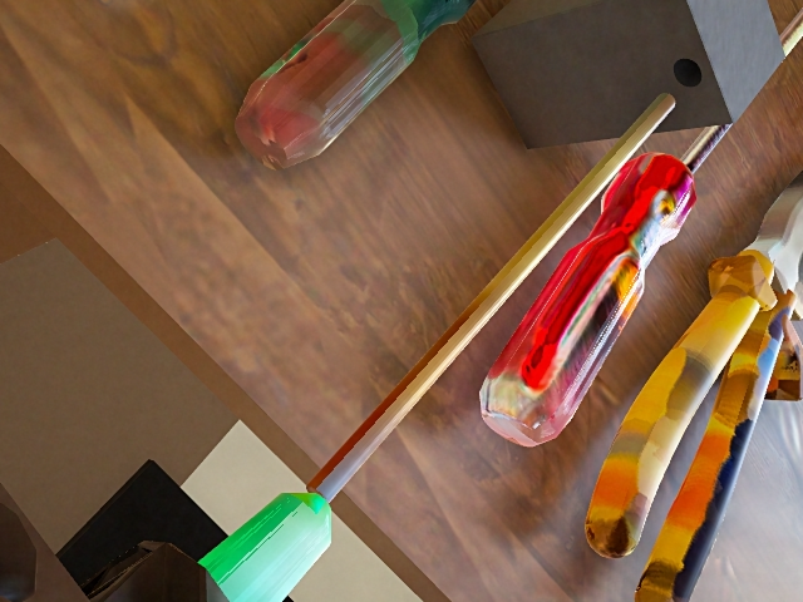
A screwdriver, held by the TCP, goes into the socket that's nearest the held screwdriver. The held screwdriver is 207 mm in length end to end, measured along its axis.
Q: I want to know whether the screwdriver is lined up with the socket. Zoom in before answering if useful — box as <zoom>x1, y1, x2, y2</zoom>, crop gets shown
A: <zoom>600, 30, 750, 180</zoom>
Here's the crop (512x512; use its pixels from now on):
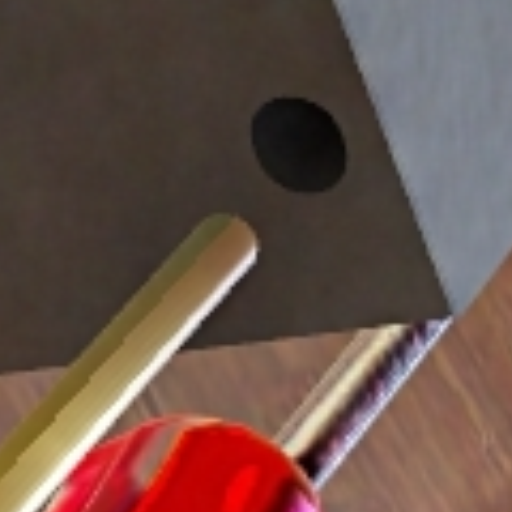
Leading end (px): [228, 240]
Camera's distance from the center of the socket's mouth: 22.2 cm
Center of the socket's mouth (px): [298, 145]
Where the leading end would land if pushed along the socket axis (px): [302, 153]
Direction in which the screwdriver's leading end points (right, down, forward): [0.61, -0.57, 0.55]
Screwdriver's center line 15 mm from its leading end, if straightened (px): [125, 364]

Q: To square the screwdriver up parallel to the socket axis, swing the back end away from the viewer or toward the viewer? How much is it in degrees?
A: 7° away
